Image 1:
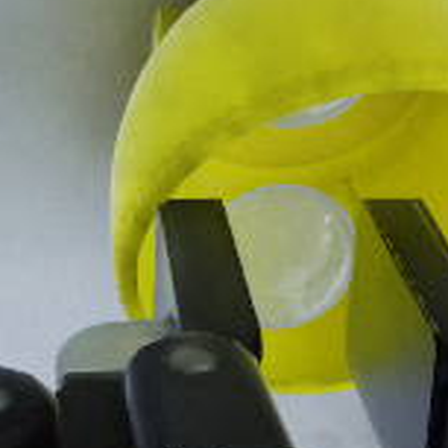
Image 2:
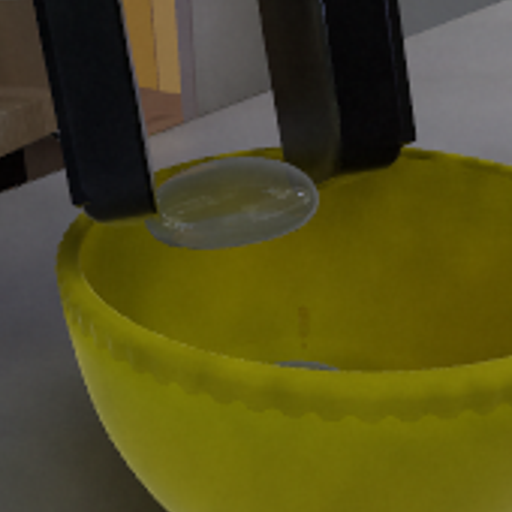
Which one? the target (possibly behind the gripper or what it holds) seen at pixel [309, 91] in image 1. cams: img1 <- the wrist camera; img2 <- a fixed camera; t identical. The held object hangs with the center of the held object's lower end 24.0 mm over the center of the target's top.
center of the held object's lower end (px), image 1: (273, 245)
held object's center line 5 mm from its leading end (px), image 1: (280, 271)
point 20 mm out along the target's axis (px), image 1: (343, 203)
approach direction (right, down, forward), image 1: [-0.09, -0.78, 0.61]
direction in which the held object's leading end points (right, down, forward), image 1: [-0.02, -0.65, 0.76]
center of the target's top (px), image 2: (301, 383)
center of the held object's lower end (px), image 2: (231, 229)
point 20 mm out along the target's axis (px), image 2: (306, 246)
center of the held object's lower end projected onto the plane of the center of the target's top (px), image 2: (237, 400)
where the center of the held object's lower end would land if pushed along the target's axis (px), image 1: (239, 108)
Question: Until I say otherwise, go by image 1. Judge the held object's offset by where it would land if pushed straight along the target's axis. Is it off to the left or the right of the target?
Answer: left
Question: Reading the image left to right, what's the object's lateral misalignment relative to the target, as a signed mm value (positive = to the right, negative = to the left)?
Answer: -9.2 mm
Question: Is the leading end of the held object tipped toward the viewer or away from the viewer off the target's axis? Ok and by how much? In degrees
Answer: 12 deg away
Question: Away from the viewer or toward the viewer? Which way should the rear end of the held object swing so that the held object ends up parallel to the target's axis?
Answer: away
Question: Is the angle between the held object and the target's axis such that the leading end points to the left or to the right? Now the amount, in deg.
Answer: 0 deg
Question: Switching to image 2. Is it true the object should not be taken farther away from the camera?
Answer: No
